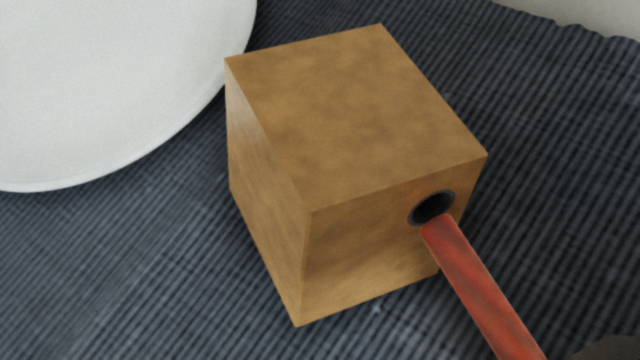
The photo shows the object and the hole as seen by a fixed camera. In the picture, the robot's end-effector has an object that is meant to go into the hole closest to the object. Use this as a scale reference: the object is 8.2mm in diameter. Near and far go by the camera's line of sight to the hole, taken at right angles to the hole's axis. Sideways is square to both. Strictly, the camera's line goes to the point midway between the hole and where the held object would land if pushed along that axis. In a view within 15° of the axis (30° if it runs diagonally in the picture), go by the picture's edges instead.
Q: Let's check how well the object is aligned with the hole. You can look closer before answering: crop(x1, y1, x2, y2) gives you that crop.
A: crop(350, 150, 520, 320)
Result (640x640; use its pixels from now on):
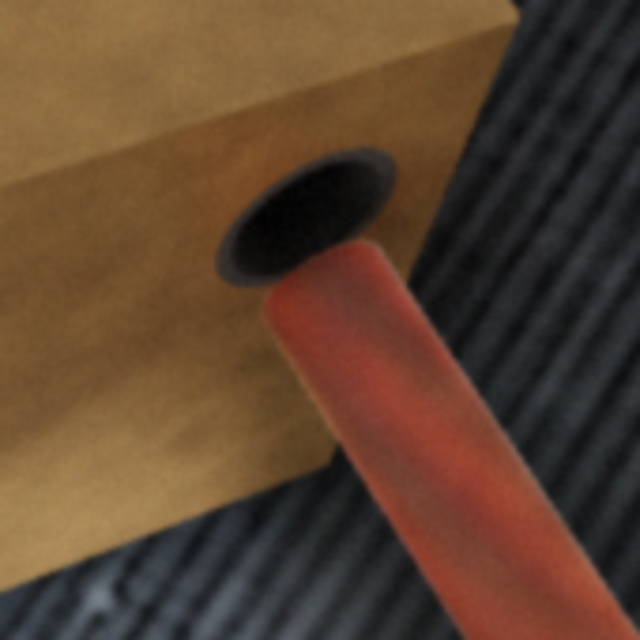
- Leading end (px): (317, 278)
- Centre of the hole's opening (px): (307, 219)
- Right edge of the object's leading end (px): (375, 241)
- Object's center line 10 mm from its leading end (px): (406, 416)
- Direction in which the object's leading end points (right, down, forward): [-0.44, -0.78, 0.45]
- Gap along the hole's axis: 3.6 mm
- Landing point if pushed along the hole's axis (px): (285, 233)

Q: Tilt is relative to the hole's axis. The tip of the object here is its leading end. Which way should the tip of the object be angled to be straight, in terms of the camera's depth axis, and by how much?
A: Away from the camera, 7°
